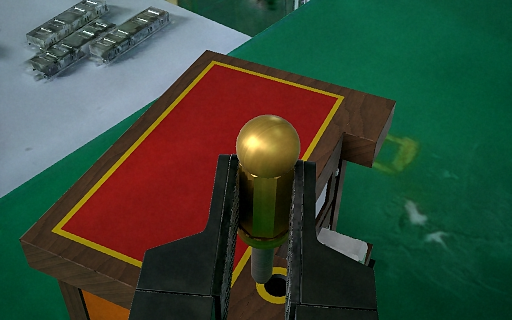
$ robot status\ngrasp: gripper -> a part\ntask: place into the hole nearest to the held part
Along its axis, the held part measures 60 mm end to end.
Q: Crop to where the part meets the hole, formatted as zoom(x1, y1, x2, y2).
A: zoom(160, 150, 330, 320)
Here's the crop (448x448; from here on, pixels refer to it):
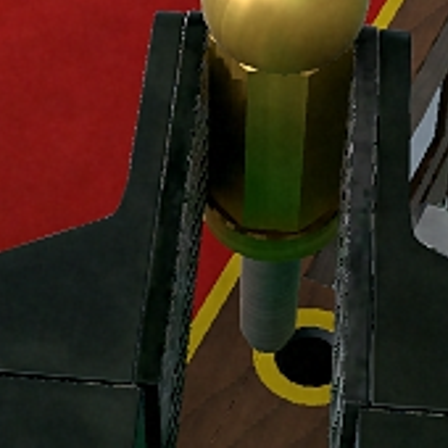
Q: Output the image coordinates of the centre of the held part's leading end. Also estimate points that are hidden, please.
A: (267, 337)
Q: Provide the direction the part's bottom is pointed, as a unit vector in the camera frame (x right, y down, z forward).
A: [-0.02, 0.68, 0.73]
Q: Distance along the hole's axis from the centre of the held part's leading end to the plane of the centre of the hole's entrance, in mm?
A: 7 mm
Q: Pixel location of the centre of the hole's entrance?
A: (311, 355)
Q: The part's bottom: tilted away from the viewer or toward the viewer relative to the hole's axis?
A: Away
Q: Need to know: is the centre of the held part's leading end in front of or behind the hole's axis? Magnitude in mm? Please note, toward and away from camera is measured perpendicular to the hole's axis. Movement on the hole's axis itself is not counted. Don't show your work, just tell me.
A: 3 mm in front
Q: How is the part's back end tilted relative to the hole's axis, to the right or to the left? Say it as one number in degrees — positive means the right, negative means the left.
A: 0
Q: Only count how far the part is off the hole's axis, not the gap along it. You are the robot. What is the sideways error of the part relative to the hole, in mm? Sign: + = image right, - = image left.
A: -5 mm
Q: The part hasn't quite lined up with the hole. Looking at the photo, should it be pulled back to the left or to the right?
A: It should be pulled back to the right.
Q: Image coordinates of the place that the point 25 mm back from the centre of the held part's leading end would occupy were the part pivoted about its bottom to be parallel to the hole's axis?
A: (274, 179)
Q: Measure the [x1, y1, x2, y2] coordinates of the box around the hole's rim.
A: [279, 329, 343, 382]
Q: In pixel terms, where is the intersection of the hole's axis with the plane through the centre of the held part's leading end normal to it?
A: (314, 314)
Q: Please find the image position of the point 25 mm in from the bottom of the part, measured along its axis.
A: (274, 196)
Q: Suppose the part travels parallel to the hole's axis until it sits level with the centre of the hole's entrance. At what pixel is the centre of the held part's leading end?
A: (265, 378)
